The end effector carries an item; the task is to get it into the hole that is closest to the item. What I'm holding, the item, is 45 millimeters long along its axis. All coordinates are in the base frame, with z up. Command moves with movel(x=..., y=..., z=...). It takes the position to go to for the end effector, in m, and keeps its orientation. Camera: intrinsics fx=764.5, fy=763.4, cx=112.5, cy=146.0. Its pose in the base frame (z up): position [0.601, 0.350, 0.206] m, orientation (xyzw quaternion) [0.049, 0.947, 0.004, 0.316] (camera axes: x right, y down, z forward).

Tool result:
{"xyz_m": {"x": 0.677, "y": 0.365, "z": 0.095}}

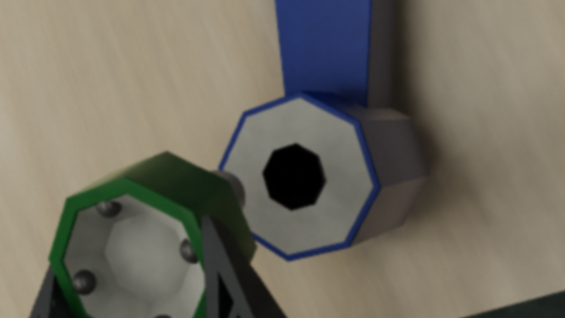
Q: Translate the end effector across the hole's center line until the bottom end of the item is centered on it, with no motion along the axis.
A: movel(x=0.668, y=0.364, z=0.095)
